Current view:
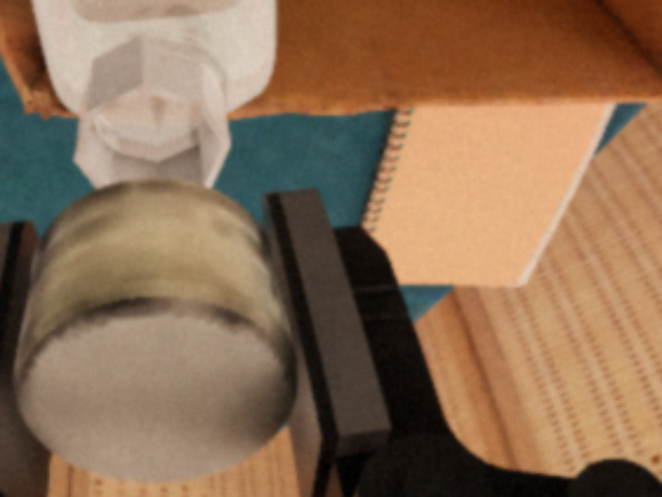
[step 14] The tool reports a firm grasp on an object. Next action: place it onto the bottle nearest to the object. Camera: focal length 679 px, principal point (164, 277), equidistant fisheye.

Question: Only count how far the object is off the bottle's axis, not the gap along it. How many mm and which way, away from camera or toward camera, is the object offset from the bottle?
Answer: 2.4 mm toward the camera.
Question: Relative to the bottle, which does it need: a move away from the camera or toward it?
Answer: away
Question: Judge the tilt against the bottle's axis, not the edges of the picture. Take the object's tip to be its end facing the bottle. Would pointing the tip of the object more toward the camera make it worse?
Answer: No
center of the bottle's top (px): (152, 152)
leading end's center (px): (154, 284)
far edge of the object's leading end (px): (156, 371)
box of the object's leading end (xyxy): [31, 176, 276, 371]
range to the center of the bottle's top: 11.4 cm
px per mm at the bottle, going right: 6.0
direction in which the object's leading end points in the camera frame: [-0.03, -0.61, 0.79]
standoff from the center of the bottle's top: 31.9 mm
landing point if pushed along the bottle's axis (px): (150, 140)
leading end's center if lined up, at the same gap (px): (156, 296)
